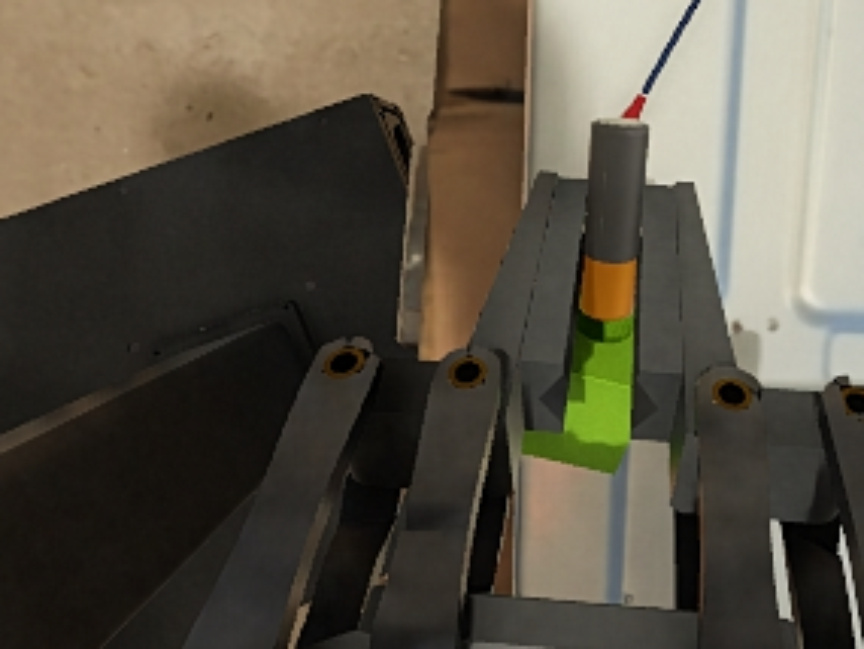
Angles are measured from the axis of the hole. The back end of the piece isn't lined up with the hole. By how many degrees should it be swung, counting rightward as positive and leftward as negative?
+14°

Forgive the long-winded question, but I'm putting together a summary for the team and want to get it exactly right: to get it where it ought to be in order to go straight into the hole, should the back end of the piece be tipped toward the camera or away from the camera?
Toward

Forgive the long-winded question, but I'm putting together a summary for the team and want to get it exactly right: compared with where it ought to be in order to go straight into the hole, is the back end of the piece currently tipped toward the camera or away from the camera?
Away

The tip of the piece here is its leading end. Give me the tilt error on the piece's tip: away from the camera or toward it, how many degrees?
Toward the camera, 13°
